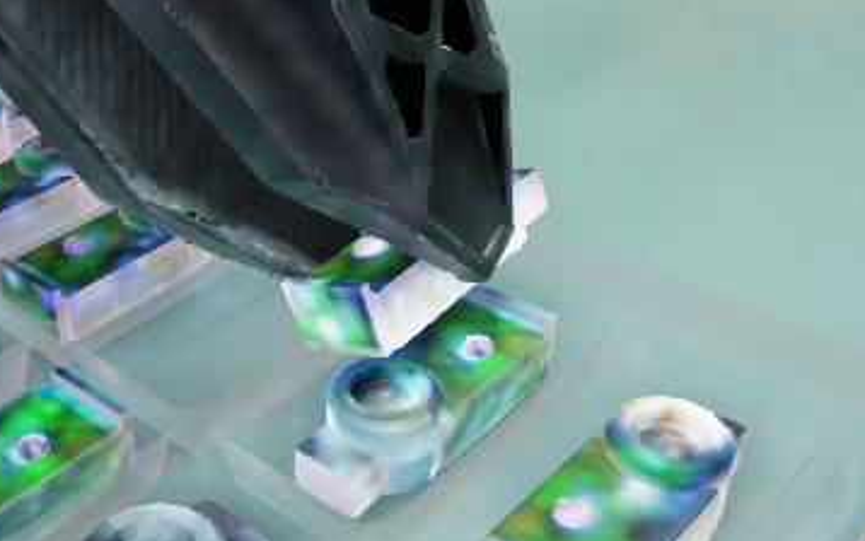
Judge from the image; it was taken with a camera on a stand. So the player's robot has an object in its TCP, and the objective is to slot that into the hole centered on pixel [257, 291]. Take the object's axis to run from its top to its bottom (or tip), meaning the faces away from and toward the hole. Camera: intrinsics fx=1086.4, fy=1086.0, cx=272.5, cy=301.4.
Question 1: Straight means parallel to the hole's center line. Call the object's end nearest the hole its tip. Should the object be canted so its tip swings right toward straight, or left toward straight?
Left

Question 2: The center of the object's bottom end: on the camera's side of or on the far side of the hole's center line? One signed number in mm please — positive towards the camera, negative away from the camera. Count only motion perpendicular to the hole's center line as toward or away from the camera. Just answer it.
4.5

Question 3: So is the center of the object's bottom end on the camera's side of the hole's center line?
yes

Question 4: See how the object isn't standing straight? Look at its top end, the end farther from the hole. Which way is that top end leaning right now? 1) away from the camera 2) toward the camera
1

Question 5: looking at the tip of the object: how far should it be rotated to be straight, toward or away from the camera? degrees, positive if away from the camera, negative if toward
+11°

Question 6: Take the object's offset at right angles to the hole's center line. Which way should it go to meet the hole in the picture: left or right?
Left

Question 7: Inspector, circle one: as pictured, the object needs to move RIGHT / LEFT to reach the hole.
Left

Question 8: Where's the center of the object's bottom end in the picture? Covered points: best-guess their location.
(441, 276)

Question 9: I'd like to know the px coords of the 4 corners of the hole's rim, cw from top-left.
(61, 334), (308, 196), (438, 251), (190, 416)

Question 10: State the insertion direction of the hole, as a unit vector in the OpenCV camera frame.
[0.05, 0.82, 0.56]

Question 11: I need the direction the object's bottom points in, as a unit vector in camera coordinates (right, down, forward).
[0.35, 0.87, 0.36]

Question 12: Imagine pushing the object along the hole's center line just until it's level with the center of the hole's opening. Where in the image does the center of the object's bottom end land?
(439, 310)
